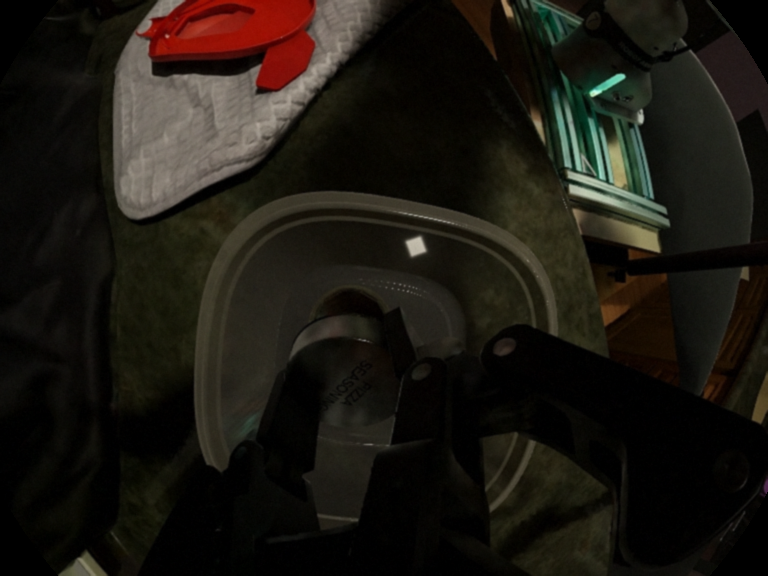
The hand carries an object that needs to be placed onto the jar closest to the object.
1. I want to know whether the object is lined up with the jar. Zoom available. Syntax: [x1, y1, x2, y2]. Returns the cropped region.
[240, 220, 460, 440]
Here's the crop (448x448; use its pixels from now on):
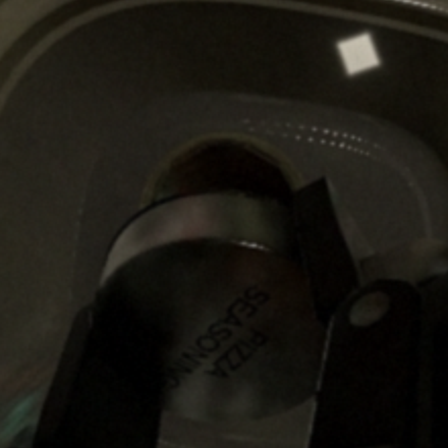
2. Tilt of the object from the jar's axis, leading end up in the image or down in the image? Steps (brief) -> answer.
Leading end at (222, 290)
10 mm back along its center line: (220, 327)
If it were straight, that would be at (222, 303)
The difference has a component of 25.3 px down in the image
At about 5.61 px/mm, that's 25.3 / 5.61 = 4.5 mm
Its rear end leans asin(4.5 / 10) = 27° that way, so its leading end points up in the image
Final answer: Up
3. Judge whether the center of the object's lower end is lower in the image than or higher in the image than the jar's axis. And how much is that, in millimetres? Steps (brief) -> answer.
Leading end at (222, 290), jar at (226, 227)
Gap along the axis ≈ 17.3 mm
Pushed straight on, it lands at (221, 272)
Its miss has a component of 45.7 px down in the image
Scale that way ≈ 4.64 px/mm
Offset = 45.7 / 4.64 = 9.8 mm
Final answer: 9.8 mm lower
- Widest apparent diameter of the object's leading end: 240 px
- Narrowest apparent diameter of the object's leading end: 185 px
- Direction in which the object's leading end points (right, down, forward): [-0.06, -0.43, 0.90]
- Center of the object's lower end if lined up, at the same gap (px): (226, 238)
